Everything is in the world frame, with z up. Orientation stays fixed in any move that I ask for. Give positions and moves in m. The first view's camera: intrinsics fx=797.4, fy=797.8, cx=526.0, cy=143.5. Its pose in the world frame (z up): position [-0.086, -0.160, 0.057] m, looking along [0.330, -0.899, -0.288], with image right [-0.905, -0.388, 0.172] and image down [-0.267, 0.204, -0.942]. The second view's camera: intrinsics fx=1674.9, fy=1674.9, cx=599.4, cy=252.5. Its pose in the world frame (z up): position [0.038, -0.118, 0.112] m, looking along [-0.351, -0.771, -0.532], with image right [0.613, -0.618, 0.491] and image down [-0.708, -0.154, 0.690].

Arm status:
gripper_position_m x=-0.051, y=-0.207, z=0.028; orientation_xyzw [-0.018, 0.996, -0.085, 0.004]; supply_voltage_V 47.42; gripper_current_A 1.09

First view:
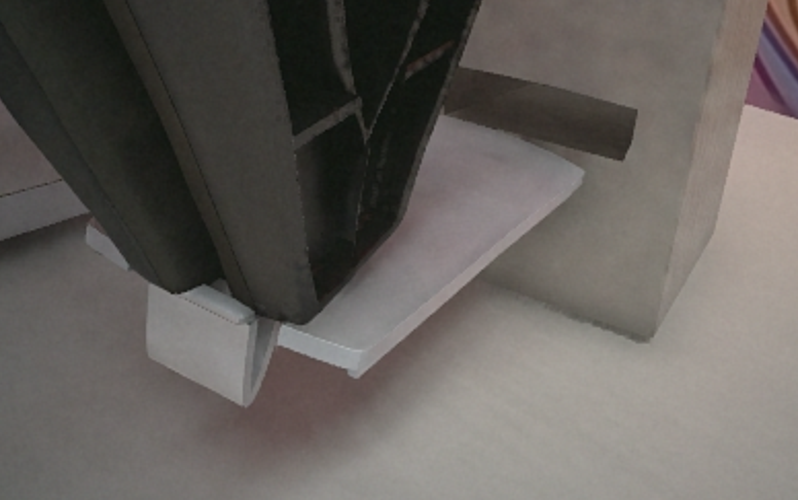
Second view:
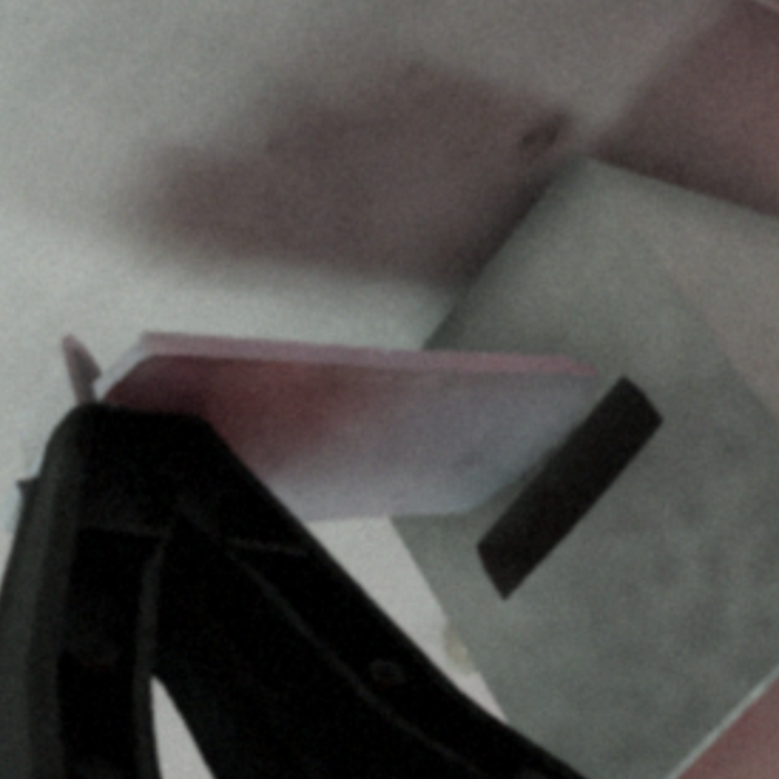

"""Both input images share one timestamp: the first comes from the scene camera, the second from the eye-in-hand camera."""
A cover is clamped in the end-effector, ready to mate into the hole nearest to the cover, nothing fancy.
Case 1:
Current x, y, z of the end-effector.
x=-0.051, y=-0.207, z=0.028
